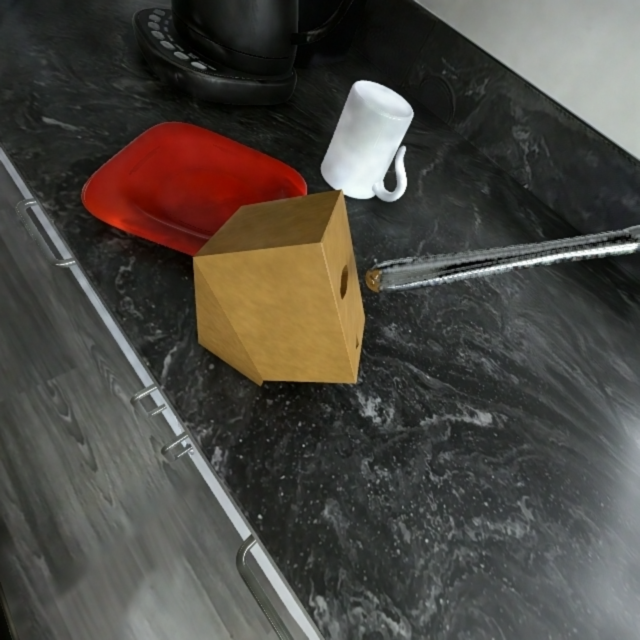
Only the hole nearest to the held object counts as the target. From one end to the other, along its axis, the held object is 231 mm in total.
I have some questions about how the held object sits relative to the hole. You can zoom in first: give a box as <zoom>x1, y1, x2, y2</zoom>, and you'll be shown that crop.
<zoom>260, 110, 540, 390</zoom>
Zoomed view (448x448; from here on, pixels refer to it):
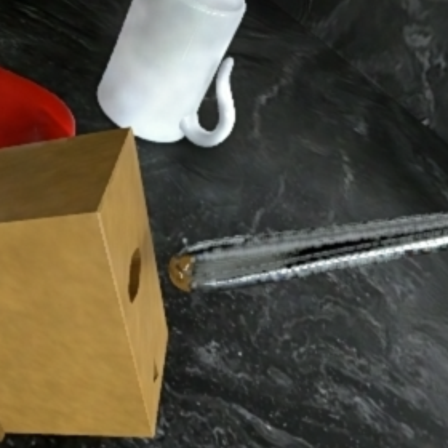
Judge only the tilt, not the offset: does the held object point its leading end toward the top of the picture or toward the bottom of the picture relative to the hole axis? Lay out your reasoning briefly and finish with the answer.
Leading end at (169, 271)
50 mm back along its center line: (344, 244)
If it were straight, that would be at (349, 258)
The difference has a component of 14.3 px toward the top of the picture
At about 3.59 px/mm, that's 14.3 / 3.59 = 4.0 mm
Its rear end leans asin(4.0 / 50) = 5° that way, so its leading end points toward the bottom of the picture
Answer: down
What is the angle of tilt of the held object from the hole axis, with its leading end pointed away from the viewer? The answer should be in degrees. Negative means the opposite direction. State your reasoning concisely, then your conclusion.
If it were straight, the held object would be seen about 82° from end-on
It's seen about 87° from end-on
Its rear end leans 87 - 82 = 5° away from the viewer, so its leading end points toward the viewer
Answer: -5
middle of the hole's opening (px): (134, 274)
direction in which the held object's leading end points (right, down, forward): [-0.97, 0.12, 0.23]
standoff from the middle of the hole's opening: 9.3 mm
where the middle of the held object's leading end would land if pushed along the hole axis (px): (139, 273)
